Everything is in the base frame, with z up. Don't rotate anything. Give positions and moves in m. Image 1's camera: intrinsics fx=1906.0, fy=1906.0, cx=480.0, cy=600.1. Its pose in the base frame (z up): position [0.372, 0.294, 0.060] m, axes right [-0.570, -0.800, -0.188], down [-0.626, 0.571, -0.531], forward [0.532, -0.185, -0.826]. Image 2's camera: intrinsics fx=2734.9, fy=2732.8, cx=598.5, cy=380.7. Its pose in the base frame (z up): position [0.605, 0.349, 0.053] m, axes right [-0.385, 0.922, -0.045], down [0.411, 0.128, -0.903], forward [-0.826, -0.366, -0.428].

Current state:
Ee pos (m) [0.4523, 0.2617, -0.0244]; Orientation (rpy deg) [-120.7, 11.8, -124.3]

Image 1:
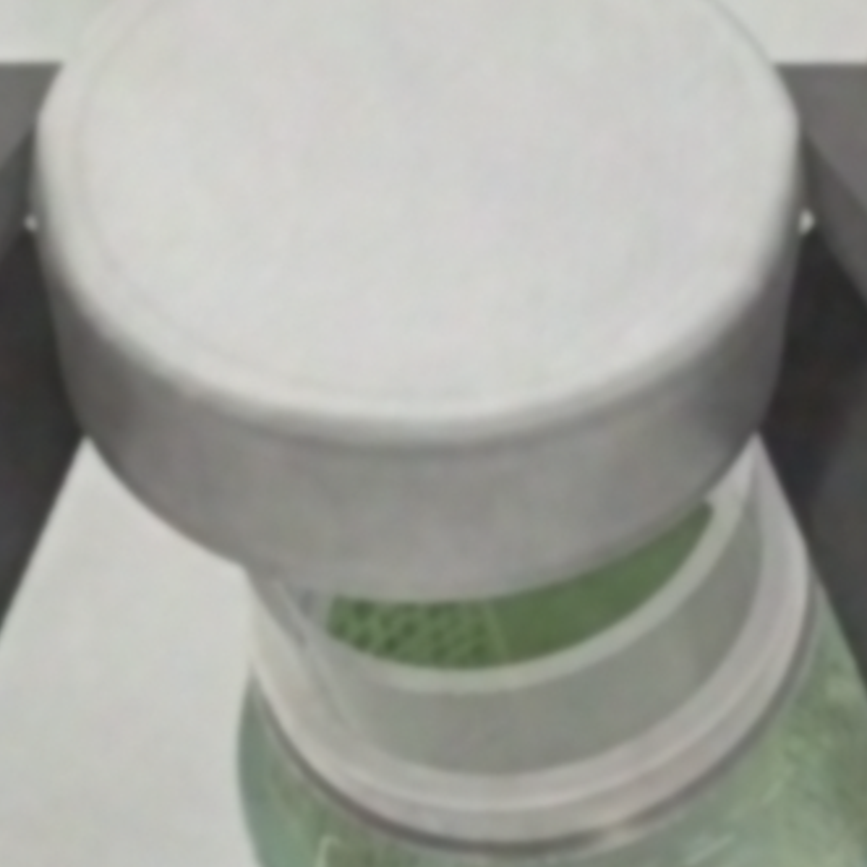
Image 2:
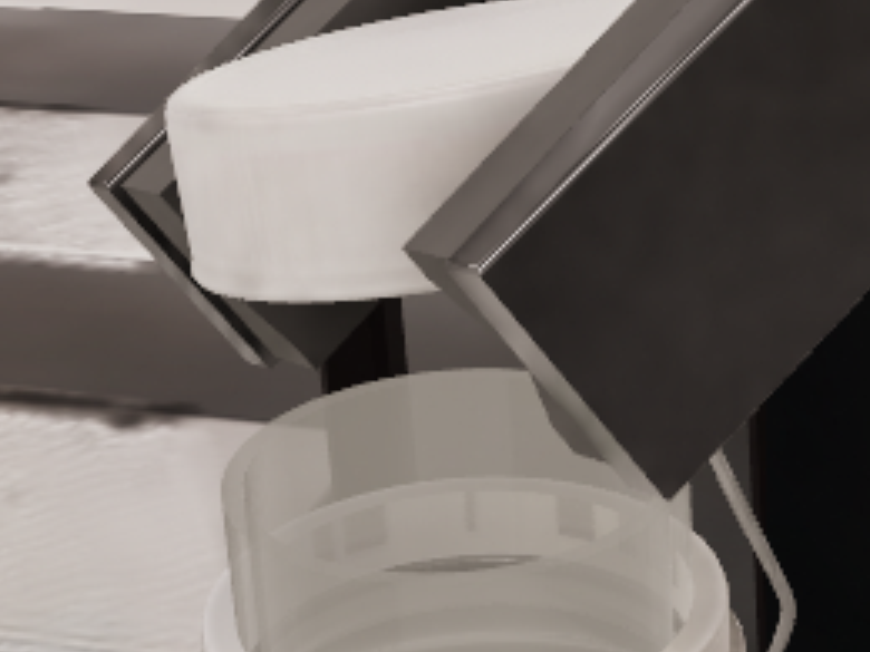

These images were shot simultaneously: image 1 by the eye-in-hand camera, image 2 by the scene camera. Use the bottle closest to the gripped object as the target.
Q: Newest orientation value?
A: [-120.7, 11.8, -124.3]

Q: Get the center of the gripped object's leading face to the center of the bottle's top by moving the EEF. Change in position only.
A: [0.0024, -0.0018, -0.0191]
